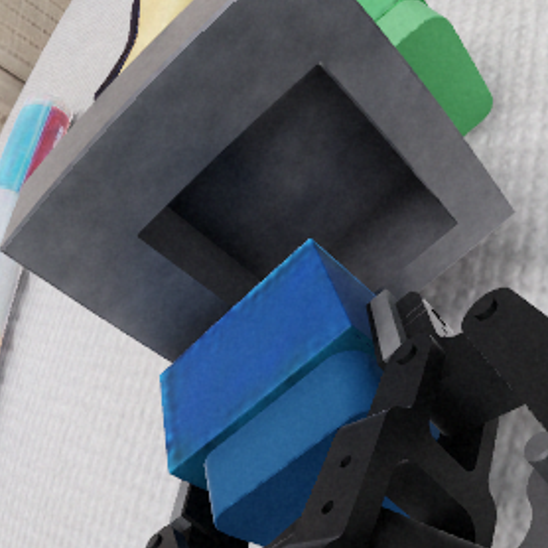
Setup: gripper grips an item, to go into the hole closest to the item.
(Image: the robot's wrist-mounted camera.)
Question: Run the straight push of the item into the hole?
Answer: Not yet. Move the item 15.6 mm to the right and 42.4 mm nearer to the camera. Then push it straight in.
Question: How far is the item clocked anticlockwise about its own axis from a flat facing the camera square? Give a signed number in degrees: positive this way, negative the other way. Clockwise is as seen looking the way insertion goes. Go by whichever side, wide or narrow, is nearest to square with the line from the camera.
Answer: 28
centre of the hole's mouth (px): (307,227)
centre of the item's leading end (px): (302,360)
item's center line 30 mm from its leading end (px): (326,431)
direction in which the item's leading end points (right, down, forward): [-0.22, -0.61, 0.76]
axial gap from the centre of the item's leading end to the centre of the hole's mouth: 4.1 mm
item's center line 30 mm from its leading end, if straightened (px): (326,431)
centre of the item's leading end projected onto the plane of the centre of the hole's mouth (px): (299,352)
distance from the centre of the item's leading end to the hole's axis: 45.2 mm
